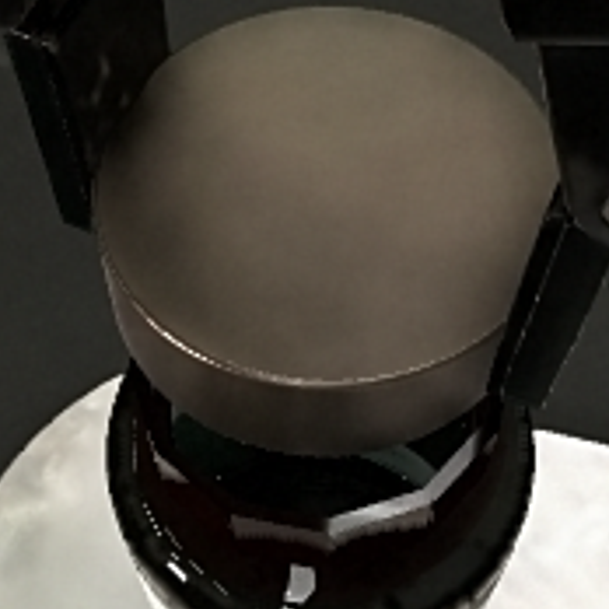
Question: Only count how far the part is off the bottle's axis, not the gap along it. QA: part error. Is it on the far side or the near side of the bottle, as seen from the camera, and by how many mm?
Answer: Far side, 11.3 mm

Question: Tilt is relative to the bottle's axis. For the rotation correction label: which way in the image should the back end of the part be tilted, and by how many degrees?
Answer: Left, 1.9°

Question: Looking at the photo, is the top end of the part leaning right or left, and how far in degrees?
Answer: Right, 1.9°
